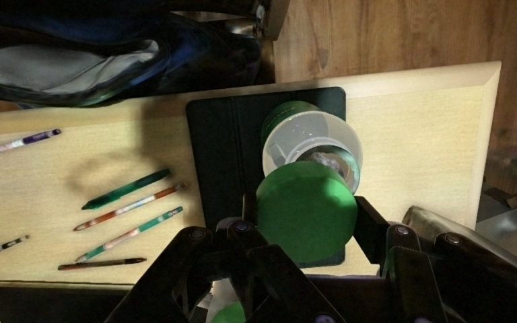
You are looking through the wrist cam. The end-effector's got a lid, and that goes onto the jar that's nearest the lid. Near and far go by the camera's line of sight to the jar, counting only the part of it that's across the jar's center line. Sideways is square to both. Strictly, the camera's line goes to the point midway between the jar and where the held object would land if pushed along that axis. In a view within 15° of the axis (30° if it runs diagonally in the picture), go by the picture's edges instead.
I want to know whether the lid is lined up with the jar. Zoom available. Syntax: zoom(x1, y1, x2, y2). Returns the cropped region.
zoom(180, 90, 370, 280)
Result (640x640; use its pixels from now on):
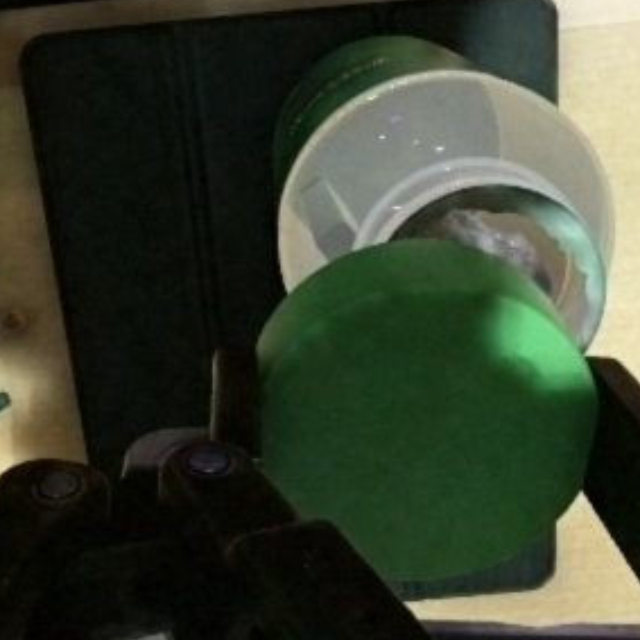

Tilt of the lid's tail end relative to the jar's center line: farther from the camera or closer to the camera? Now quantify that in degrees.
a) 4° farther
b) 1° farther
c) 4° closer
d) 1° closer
a

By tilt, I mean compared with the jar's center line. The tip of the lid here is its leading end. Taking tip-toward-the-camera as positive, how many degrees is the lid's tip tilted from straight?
4 degrees

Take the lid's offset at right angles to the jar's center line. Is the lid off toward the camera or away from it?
away

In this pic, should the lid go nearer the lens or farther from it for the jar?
Nearer

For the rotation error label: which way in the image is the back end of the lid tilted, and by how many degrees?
Left, 2°

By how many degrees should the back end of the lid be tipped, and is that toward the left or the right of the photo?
2°, toward the right.
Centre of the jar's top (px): (487, 302)
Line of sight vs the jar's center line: 26°
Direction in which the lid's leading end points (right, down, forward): [-0.01, -0.38, 0.93]
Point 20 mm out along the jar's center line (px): (514, 343)
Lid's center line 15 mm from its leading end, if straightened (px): (423, 427)
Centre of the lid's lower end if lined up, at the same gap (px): (509, 335)
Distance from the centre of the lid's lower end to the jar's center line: 20.7 mm
